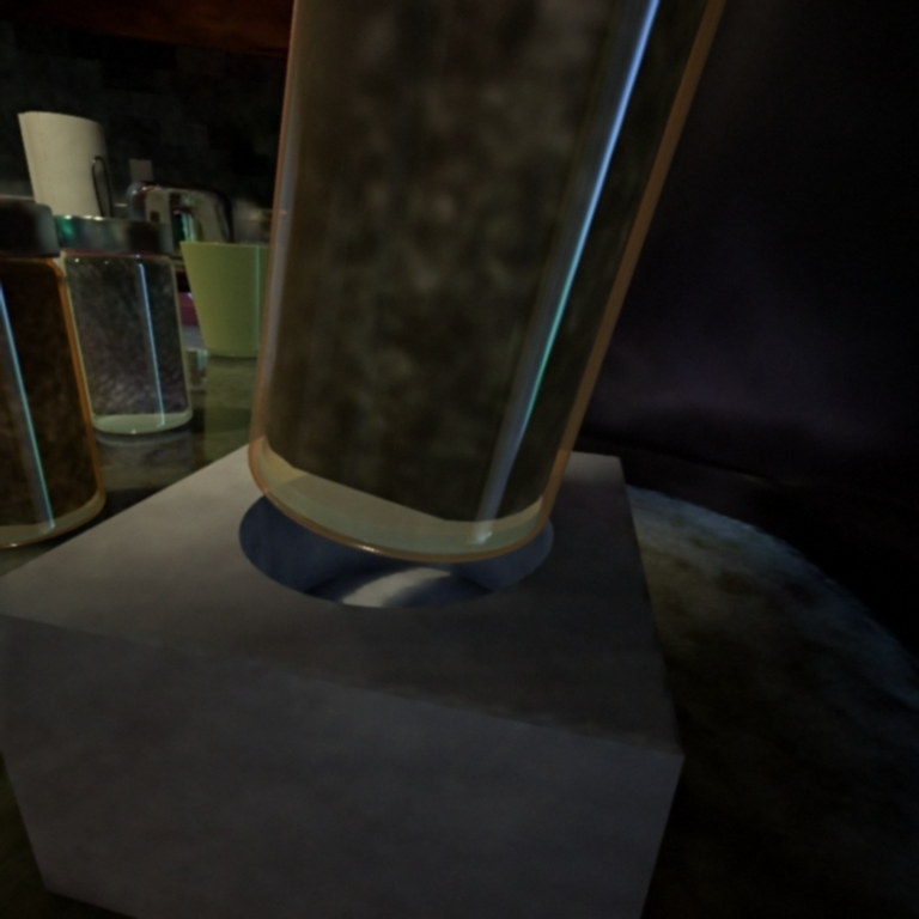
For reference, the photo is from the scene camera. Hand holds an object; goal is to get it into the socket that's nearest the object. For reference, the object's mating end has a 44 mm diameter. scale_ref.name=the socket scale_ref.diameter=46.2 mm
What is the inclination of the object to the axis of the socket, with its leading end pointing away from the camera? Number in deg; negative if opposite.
2

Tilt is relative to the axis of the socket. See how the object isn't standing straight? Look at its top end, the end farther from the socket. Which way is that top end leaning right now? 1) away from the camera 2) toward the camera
2

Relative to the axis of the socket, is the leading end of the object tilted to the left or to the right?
left

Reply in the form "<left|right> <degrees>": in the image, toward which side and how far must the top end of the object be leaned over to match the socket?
left 10
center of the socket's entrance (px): [401, 515]
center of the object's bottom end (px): [402, 486]
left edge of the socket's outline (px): [244, 513]
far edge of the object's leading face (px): [404, 436]
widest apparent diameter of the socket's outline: 315 px
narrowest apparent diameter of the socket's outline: 146 px
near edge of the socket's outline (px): [399, 607]
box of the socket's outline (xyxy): [238, 461, 553, 607]
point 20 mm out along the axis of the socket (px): [404, 387]
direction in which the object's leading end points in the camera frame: [-0.24, 0.90, 0.36]
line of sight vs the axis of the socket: 63°
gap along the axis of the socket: 5 mm
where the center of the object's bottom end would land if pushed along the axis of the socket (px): [401, 515]
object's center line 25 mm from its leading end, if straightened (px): [406, 315]
